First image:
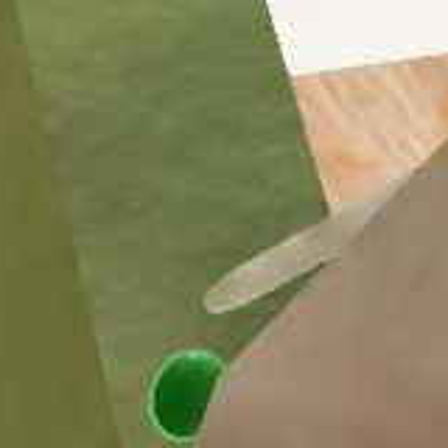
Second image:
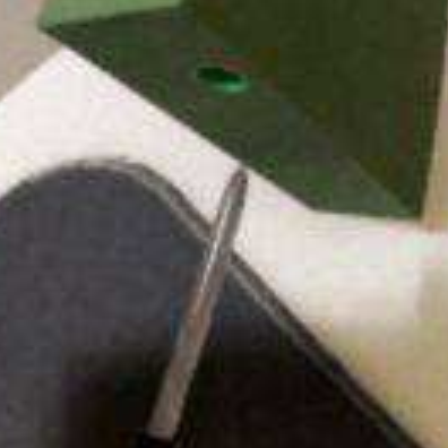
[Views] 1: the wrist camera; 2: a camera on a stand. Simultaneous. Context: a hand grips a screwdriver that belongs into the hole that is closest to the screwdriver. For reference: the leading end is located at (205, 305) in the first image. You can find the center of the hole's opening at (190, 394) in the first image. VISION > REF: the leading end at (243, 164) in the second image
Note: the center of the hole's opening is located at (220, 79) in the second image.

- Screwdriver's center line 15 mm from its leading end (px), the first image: (311, 247)
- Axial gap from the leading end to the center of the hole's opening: 9 mm
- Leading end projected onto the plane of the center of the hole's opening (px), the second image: (260, 99)
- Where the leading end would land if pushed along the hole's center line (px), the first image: (149, 336)
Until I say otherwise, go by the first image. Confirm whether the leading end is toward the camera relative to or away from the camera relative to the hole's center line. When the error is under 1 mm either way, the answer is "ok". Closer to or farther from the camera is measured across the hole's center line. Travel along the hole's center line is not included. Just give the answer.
Toward
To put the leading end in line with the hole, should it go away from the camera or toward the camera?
Away
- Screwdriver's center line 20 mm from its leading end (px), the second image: (198, 314)
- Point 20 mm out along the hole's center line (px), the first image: (321, 329)
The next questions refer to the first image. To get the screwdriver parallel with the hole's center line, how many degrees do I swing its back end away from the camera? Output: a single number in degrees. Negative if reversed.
-2
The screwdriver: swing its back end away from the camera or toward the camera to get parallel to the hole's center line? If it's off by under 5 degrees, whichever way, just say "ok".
ok
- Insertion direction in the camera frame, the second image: [0.28, -0.91, 0.32]
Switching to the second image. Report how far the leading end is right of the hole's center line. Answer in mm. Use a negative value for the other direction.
+6
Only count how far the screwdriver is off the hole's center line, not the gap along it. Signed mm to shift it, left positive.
6 mm
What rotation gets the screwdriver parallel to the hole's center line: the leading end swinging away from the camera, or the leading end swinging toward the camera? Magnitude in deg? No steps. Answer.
1 degree away
